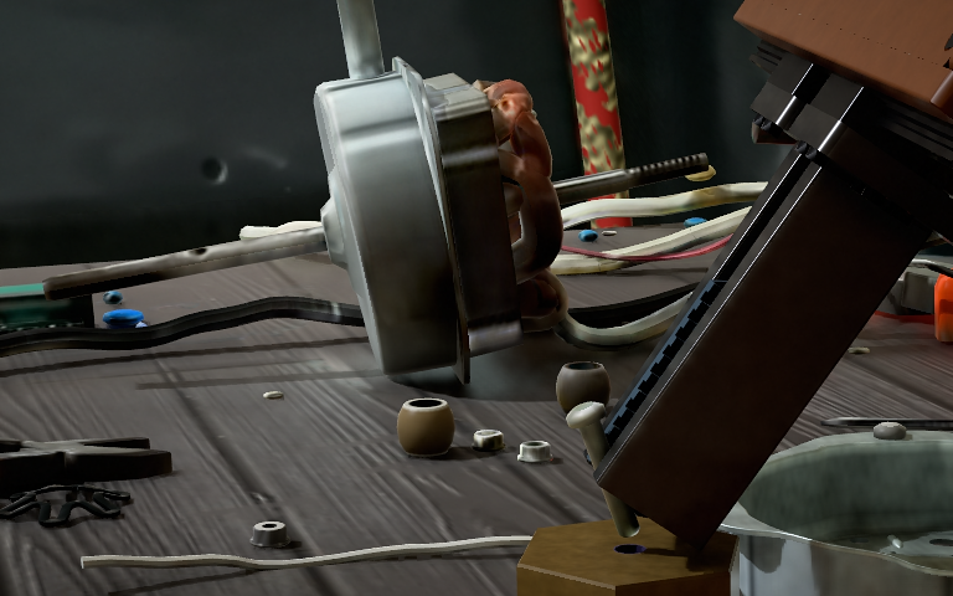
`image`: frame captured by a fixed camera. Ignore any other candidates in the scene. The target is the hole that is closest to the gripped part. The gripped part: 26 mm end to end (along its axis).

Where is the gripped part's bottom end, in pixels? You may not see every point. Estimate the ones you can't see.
x=630, y=534
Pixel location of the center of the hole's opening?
x=629, y=549
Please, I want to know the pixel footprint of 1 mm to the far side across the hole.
1.6
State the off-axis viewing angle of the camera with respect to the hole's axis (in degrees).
73
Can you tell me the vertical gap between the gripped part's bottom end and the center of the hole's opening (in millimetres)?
3
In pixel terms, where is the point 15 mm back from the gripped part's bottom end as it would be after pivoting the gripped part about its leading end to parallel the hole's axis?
x=630, y=455
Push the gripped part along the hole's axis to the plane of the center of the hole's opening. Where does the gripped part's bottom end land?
x=630, y=549
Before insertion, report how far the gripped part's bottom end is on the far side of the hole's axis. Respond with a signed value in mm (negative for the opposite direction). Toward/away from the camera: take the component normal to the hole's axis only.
0
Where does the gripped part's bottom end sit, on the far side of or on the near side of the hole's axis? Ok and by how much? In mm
0 mm
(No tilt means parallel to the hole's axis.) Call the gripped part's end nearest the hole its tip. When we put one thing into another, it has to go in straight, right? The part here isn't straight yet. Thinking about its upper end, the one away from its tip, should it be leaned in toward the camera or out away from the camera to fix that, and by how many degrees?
Out away from the camera, 3 degrees.
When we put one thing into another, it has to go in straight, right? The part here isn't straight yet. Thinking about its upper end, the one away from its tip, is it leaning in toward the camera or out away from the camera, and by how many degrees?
In toward the camera, 3 degrees.
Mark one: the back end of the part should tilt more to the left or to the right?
right
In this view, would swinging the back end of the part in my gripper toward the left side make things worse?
Yes
